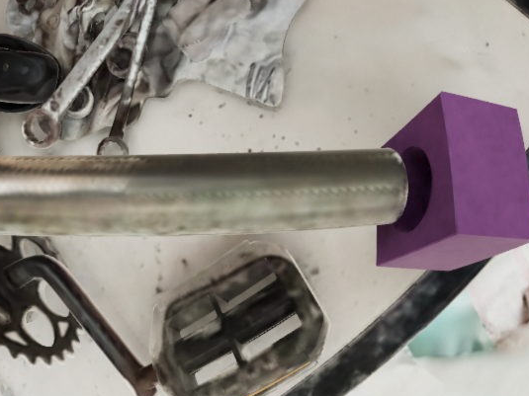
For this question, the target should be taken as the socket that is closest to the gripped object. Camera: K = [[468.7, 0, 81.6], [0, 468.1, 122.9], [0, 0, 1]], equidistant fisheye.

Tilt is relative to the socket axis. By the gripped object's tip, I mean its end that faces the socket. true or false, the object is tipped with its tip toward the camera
false

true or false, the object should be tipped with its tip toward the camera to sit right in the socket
true

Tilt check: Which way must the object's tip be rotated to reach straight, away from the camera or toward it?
The tip must be rotated 1.6° toward the camera.

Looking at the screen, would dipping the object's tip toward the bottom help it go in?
Yes

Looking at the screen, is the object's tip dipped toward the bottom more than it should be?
No

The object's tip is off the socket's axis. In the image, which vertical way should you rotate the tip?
Down

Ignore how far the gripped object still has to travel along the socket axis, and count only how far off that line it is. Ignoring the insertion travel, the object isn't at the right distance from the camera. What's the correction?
Bring it closer to the camera.

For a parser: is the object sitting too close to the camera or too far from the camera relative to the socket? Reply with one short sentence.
It is too far from the camera.

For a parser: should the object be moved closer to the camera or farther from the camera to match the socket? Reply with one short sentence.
It should be moved closer to the camera.
